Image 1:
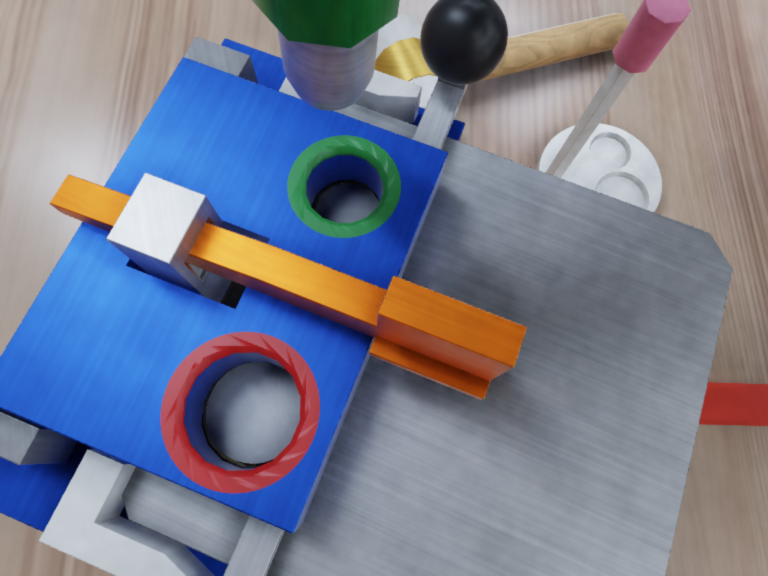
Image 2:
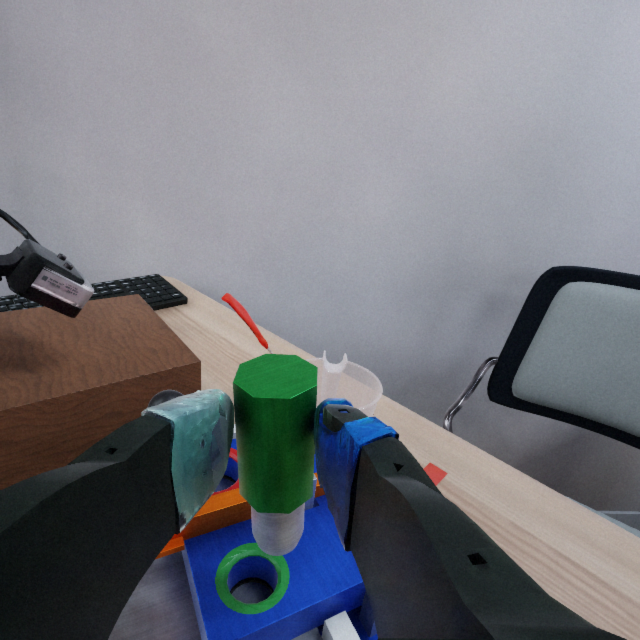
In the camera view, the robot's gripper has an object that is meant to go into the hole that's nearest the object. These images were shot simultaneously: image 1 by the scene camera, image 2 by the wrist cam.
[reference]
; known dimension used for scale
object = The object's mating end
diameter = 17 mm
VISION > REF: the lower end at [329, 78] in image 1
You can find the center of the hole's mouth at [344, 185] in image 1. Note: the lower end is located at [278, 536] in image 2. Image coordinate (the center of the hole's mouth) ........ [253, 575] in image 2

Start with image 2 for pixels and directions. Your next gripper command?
Tilt the object's rear end 4.4° to the right, pivoting on its lower end. Shift the object 7.6 mm to the left and 4.7 mm further from the camera. Then slide it straight in.

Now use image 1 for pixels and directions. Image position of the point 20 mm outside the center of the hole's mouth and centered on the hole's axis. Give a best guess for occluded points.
[339, 138]

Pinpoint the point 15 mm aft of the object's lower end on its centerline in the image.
[328, 23]

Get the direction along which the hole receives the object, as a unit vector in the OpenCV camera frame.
[-0.03, 0.29, 0.96]

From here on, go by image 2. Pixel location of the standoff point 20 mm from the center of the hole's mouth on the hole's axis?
[255, 538]

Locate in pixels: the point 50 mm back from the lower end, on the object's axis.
[277, 414]

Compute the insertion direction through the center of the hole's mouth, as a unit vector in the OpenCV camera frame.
[-0.11, 0.91, 0.41]

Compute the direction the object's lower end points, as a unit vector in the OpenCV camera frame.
[-0.04, 0.91, 0.42]

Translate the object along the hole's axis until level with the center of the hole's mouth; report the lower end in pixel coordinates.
[272, 588]

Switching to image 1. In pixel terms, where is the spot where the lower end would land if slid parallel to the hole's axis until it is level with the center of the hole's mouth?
[337, 152]

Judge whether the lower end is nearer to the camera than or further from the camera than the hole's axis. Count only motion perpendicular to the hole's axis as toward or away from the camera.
Further

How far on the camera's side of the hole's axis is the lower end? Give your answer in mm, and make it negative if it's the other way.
-8.8
